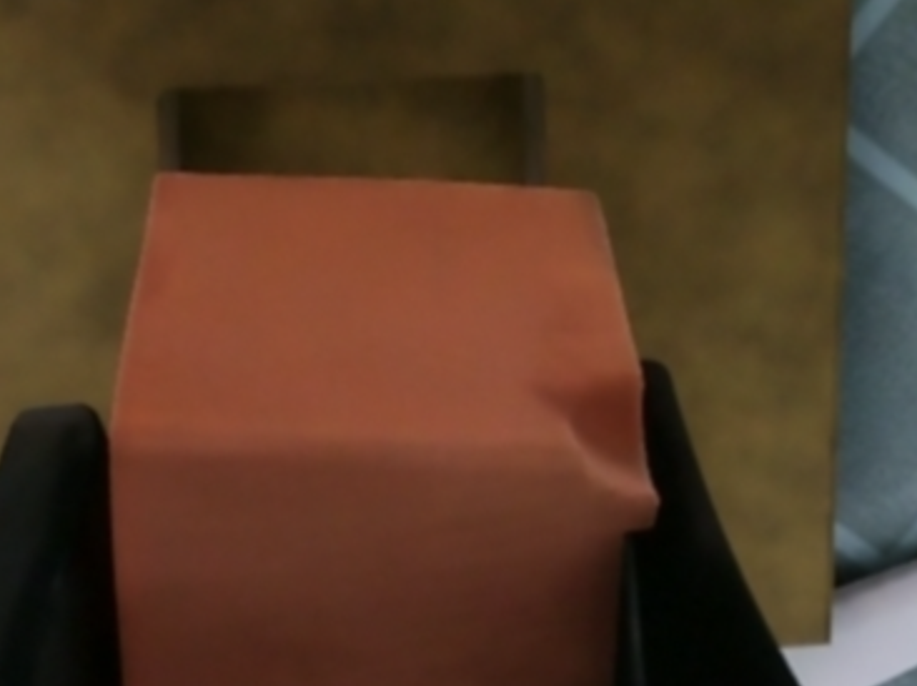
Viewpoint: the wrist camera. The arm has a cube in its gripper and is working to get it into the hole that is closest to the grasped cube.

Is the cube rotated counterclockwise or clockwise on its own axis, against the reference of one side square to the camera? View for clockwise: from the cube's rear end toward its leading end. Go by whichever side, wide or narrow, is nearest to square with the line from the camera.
clockwise
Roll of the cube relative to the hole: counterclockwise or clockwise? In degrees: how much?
clockwise, 6°
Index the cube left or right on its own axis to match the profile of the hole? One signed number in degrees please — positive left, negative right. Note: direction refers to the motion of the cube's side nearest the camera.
6
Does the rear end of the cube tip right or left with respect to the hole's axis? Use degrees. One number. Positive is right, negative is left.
-1
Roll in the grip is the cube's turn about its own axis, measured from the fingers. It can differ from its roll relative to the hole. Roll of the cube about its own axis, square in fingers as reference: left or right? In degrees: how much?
right, 6°
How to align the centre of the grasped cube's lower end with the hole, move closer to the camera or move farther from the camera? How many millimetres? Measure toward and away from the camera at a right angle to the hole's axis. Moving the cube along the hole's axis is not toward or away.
closer, 0.2 mm
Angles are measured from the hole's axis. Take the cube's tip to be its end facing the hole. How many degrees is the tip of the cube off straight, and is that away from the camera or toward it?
15°, toward the camera
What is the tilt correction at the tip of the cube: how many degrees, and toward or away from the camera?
15° away from the camera
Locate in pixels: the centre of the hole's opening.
[356, 267]
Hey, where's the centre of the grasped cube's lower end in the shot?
[360, 357]
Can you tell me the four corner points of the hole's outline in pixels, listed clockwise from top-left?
[144, 89], [545, 70], [552, 431], [177, 453]
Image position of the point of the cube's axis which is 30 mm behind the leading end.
[362, 601]
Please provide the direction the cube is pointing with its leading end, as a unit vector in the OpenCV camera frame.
[-0.05, -0.54, 0.84]
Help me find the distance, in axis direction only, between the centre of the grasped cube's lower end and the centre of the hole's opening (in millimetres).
26.6 mm
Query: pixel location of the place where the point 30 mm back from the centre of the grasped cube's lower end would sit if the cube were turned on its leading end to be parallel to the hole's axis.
[365, 503]
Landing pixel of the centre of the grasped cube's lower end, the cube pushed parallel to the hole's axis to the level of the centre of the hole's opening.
[357, 268]
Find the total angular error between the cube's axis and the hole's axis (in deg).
15°
